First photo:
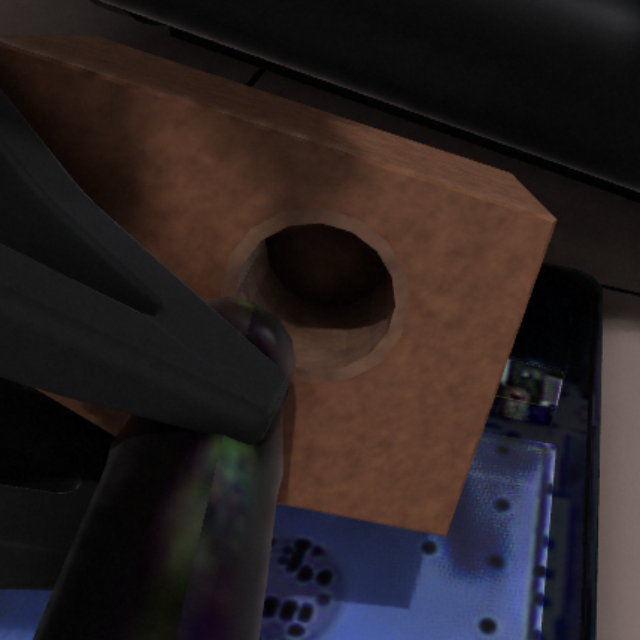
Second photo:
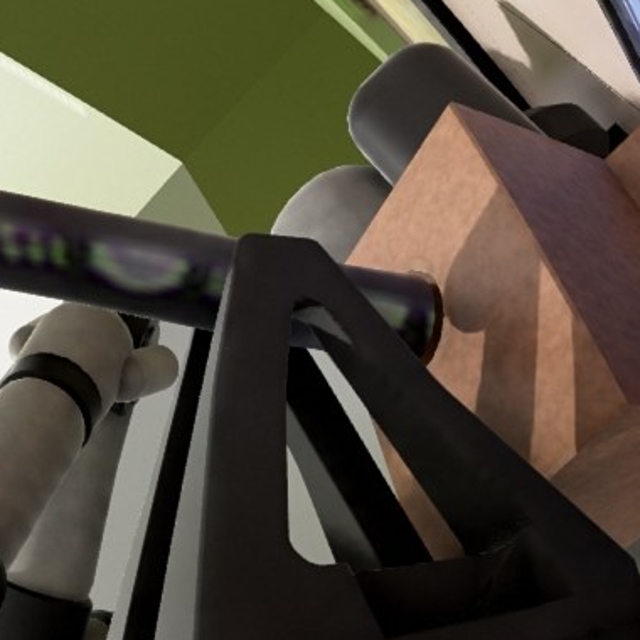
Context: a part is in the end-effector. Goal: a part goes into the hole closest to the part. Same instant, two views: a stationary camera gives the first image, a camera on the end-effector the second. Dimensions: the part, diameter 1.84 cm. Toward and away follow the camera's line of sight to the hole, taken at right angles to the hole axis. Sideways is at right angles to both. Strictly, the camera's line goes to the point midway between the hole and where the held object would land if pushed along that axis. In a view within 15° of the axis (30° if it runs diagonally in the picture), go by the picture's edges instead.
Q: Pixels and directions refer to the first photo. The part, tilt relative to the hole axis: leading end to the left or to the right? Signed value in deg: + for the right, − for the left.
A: -4
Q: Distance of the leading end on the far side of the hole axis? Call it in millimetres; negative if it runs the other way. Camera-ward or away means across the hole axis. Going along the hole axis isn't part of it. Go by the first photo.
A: +10
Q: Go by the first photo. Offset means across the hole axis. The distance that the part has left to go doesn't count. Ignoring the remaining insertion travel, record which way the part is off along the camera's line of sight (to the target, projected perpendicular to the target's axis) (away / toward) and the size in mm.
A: Away, 10 mm
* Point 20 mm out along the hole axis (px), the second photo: (326, 310)
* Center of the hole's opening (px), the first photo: (317, 299)
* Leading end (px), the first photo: (228, 356)
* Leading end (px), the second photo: (413, 324)
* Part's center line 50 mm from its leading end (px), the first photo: (172, 564)
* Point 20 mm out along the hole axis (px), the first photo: (306, 344)
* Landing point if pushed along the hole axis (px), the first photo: (237, 337)
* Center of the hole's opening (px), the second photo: (409, 324)
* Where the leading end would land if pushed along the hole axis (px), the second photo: (447, 330)
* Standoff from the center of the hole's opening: 8 mm
